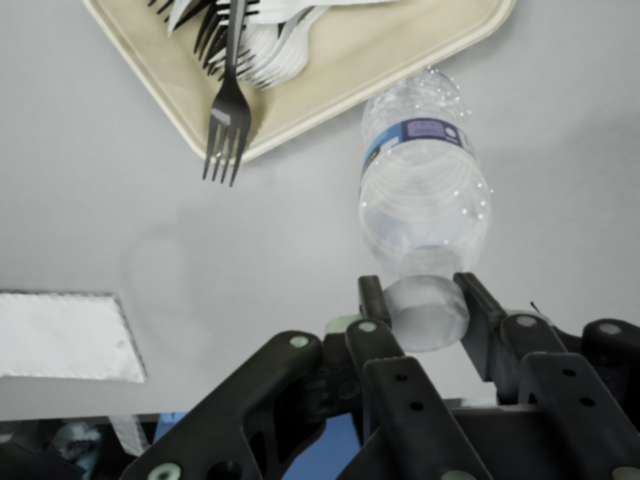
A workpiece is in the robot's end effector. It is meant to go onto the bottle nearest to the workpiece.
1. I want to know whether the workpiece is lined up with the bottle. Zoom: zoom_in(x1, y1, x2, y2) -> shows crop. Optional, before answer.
zoom_in(360, 190, 540, 370)
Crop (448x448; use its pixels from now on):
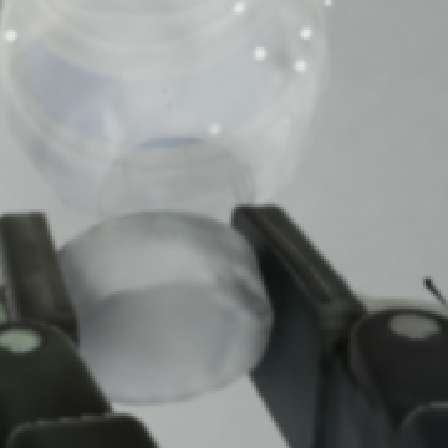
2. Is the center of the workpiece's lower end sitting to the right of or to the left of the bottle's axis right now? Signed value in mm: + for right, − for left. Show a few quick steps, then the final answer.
Leading end at (146, 276), bottle at (179, 236)
Gap along the axis ≈ 16.9 mm
Pushed straight on, it lands at (140, 201)
Its miss has a component of 35.3 px left
Scale that way ≈ 6.74 px/mm
Offset = 35.3 / 6.74 = 5.2 mm
Answer: -5.2
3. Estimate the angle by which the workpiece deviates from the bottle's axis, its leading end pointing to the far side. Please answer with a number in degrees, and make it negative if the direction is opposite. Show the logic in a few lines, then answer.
If it were straight, the workpiece would be seen about 42° from end-on
It's seen about 54° from end-on
Its back end leans 54 - 42 = 12° to the far side, so its leading end points to the near side
Answer: -12
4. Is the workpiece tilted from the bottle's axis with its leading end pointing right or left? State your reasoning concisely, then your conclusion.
Leading end at (146, 276)
10 mm back along its center line: (159, 336)
If it were straight, that would be at (150, 327)
The difference has a component of 8.0 px right
At about 7.73 px/mm, that's 8.0 / 7.73 = 1.0 mm
Its back end leans asin(1.0 / 10) = 6° that way, so its leading end points left
Answer: Left
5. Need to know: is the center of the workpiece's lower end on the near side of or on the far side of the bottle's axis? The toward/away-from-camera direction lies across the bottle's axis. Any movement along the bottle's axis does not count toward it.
Near side
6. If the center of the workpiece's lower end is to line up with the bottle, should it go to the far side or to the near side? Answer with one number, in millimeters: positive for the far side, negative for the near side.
+7.3
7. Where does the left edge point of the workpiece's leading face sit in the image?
(40, 292)
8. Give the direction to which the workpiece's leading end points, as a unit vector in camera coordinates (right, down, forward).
[-0.02, -0.71, 0.71]
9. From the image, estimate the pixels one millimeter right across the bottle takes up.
6.7
